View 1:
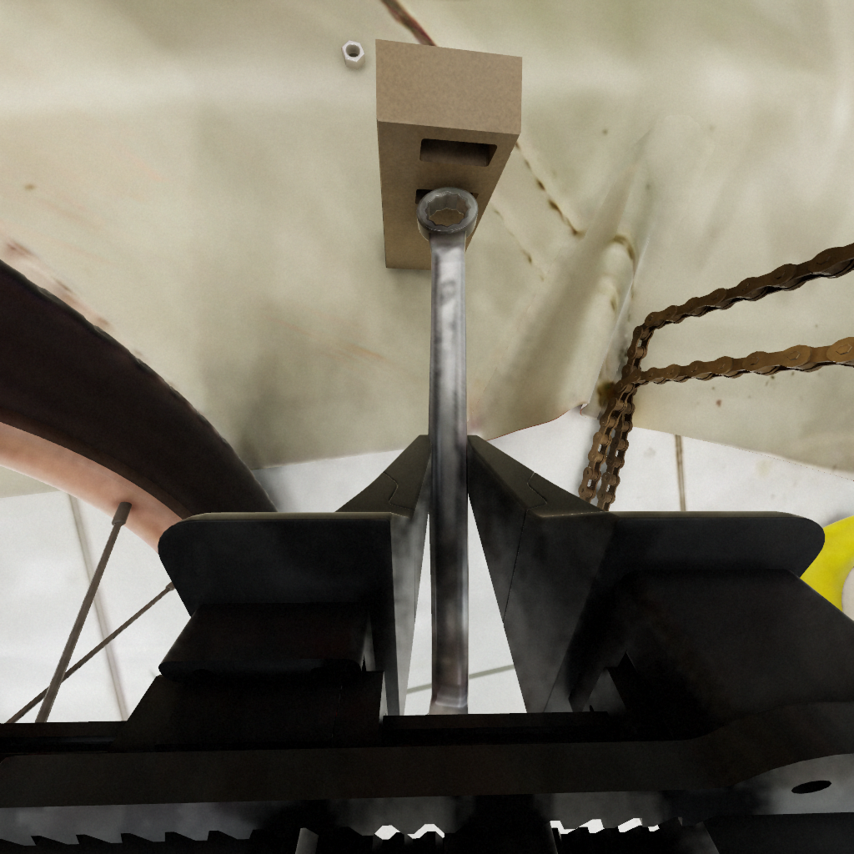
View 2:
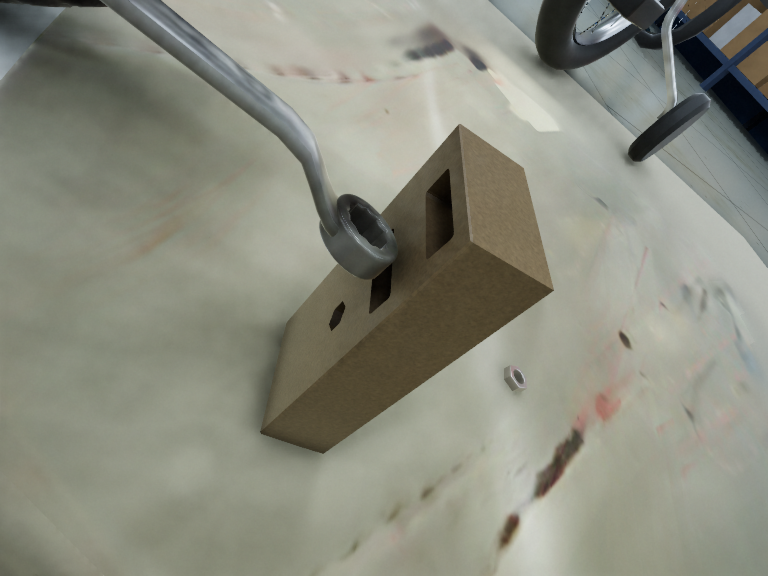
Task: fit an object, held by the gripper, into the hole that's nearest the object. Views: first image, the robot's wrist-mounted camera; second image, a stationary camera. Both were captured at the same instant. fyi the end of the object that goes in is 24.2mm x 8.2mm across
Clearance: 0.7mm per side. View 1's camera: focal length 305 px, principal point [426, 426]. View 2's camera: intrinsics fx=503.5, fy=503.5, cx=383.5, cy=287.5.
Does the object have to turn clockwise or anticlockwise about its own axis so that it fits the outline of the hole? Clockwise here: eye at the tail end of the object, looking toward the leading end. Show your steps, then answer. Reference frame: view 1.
Across its leading end, its midline runs from [430, 195] to [462, 192]
Matched to the hole, that would run from [430, 192] to [462, 195]
So it's rolled about 11° anticlockwise
So: Clockwise
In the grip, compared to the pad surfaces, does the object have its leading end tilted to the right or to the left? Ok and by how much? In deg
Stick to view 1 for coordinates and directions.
0°
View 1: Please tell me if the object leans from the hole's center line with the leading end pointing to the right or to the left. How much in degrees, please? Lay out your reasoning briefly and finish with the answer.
Leading end at [446, 194]
50 mm back along its center line: [446, 313]
If it were straight, that would be at [446, 320]
The difference has a component of 0.5 px to the right
At about 2.49 px/mm, that's 0.5 / 2.49 = 0.2 mm
Its tail end leans asin(0.2 / 50) = 0° that way
So: 0°
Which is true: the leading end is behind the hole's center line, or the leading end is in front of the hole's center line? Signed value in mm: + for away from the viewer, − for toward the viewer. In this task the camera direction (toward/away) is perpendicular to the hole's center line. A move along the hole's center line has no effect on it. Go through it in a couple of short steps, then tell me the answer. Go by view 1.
View 1: leading end at [446, 194], hole at [446, 198]
View 2: leading end at [388, 257], hole at [382, 269]
Let g be the gap along the axis, d the offset away from view 1's camera, and s the offset to the right in view 1
s ≈ 0.2 mm
In view 1 it looks -1.5 mm out along the axis: 0.84 g + 0.54 d = -1.5
In view 2 it looks -3.6 mm across the axis (down is positive): 0.86 d + 0.51 s = -3.6
Solving: g = 1.0 mm, d = -4.3 mm
So: -4.3
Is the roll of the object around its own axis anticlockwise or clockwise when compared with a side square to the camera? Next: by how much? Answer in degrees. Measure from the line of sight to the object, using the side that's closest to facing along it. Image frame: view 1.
Anticlockwise, 1°
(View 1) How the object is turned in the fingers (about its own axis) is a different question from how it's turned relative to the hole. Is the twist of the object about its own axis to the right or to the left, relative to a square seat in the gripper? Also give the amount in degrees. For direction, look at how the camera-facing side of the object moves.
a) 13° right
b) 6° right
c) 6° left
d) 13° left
c
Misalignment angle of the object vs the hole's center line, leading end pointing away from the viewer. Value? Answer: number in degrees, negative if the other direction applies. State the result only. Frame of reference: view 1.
8
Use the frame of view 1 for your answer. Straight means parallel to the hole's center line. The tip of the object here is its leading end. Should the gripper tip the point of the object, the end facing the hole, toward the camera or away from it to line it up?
Toward the camera
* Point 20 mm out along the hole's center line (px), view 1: [446, 248]
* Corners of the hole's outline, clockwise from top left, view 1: [416, 188], [478, 193], [472, 208], [414, 204]
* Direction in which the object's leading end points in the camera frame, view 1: [0.00, -1.00, 0.08]
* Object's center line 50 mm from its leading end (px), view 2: [211, 128]
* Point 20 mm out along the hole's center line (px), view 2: [313, 234]
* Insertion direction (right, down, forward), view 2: [0.83, 0.42, 0.38]
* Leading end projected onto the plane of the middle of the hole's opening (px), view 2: [391, 258]
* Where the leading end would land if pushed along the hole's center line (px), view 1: [446, 191]
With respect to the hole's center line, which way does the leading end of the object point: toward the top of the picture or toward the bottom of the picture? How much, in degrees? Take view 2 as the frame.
Down, 7°
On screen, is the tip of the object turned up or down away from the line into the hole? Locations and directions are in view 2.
down
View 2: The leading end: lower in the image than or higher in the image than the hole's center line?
Higher
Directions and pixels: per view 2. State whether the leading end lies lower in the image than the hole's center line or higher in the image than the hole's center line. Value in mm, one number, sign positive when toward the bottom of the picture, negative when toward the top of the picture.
-3.6
